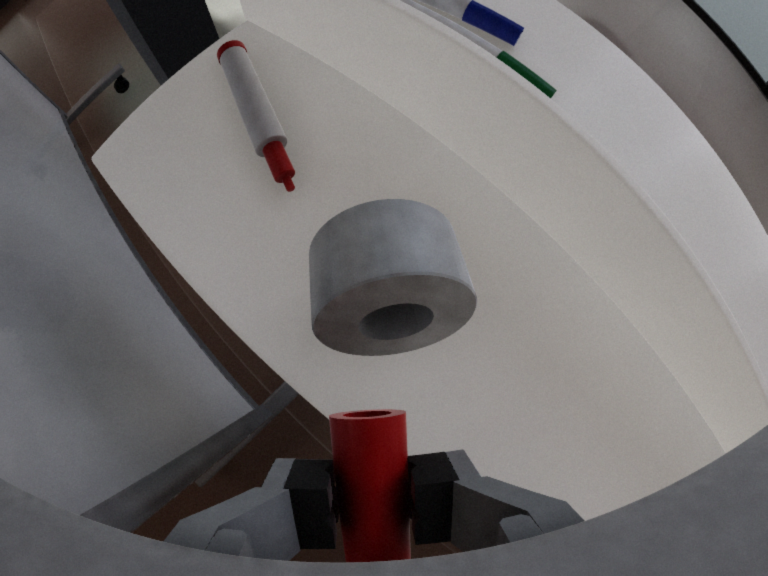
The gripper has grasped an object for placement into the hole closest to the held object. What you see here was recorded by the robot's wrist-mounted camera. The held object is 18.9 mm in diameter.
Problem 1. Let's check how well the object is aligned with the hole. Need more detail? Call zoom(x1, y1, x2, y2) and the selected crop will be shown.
zoom(160, 116, 620, 576)
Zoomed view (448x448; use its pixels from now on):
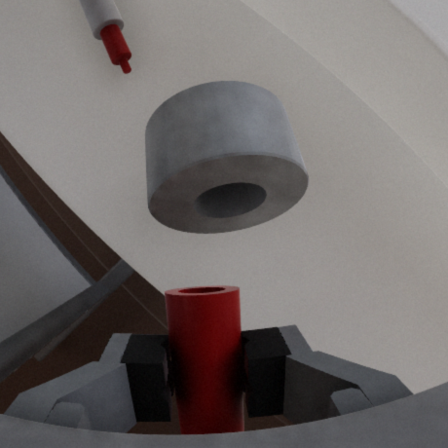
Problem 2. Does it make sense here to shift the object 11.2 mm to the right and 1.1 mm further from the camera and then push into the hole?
No. Tilt the object's back end 5 deg to the right and 19 deg nearer to the camera, pivoting on its leading end. Then make that move, and push it straight in.
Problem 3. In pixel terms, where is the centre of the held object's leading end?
[201, 290]
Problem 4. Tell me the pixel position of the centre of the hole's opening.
[230, 201]
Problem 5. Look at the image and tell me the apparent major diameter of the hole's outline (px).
74
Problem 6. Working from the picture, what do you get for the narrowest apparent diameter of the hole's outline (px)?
33
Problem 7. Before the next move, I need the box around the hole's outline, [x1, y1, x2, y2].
[193, 182, 266, 217]
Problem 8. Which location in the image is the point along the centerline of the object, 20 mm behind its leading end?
[207, 363]
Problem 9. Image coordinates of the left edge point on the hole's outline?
[193, 207]
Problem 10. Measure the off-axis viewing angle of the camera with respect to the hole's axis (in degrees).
64
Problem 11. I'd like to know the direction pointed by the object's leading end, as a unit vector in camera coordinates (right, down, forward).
[-0.06, -0.97, 0.24]
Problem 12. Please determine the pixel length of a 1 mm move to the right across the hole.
3.5
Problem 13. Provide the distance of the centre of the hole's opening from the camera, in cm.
9.7 cm
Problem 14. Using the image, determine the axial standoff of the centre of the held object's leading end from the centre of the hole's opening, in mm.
24.1
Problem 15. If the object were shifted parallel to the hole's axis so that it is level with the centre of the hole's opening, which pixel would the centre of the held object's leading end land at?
[190, 206]
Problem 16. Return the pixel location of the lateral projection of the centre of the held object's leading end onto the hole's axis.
[245, 284]
